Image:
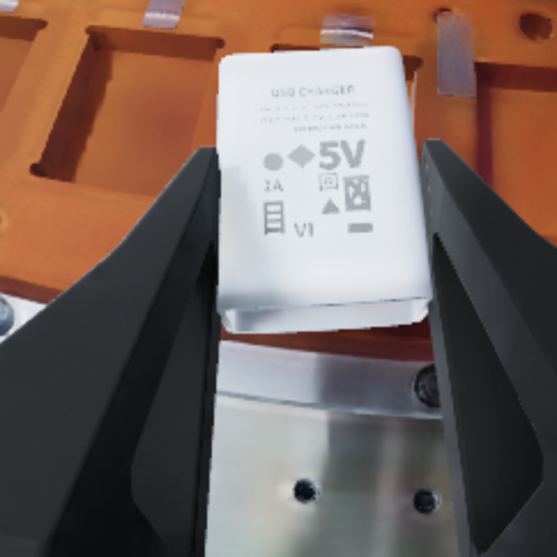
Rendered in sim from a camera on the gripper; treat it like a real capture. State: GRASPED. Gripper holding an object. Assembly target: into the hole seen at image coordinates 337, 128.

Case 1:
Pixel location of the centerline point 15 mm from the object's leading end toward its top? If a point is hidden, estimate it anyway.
(318,184)
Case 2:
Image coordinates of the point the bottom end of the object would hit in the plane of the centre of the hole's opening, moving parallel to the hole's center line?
(316,243)
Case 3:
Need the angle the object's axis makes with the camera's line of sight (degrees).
19.0
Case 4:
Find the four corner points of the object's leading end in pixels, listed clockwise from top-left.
(231,110), (390,102), (415,323), (233,333)
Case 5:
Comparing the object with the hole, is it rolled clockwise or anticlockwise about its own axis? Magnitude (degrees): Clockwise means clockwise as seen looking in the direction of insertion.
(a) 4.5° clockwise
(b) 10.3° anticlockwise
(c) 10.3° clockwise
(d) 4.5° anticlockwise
b
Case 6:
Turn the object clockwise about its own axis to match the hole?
yes
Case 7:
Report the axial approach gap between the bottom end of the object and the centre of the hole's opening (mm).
15
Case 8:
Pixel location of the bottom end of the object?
(317,212)
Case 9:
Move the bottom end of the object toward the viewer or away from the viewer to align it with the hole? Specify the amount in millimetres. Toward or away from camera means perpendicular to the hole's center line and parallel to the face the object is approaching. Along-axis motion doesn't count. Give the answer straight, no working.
29 mm away
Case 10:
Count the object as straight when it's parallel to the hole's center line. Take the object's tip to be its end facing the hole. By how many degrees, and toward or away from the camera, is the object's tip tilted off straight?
6.9 degrees, away from the camera.
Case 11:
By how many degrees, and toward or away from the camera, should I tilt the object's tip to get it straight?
6.9 degrees, toward the camera.
